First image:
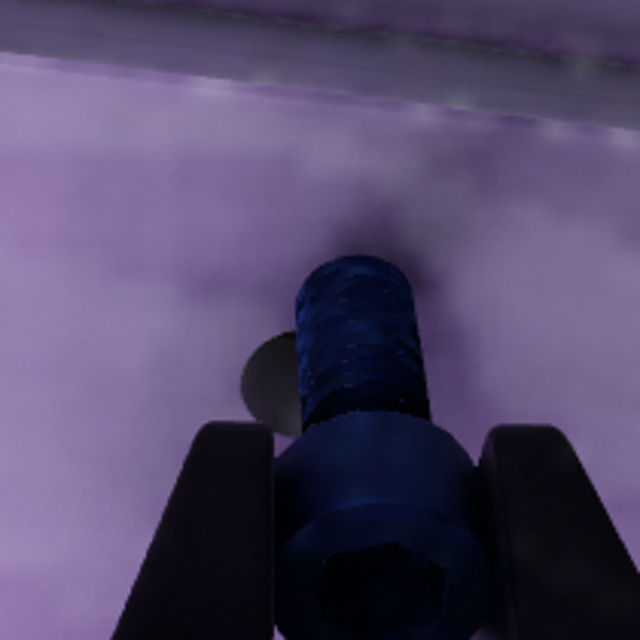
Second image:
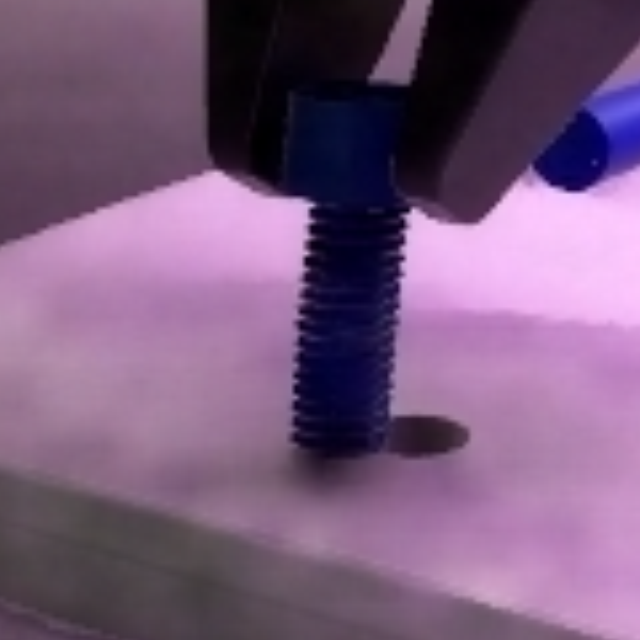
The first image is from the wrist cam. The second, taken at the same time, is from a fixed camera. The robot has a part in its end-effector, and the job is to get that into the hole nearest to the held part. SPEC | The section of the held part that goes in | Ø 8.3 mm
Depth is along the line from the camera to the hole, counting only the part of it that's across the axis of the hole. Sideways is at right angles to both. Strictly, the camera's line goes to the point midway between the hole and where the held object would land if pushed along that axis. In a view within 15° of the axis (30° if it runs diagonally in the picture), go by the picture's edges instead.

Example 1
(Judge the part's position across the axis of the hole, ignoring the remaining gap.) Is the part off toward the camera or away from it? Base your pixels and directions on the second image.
toward
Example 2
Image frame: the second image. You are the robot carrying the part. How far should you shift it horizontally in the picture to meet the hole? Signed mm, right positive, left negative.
+6.4 mm
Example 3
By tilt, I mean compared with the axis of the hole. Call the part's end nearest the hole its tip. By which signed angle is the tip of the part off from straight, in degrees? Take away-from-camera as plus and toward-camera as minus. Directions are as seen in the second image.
-4°
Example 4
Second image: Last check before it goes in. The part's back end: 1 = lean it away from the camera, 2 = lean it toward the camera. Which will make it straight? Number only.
2
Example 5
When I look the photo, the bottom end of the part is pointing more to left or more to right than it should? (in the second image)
left
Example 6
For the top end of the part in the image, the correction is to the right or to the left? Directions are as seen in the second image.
left
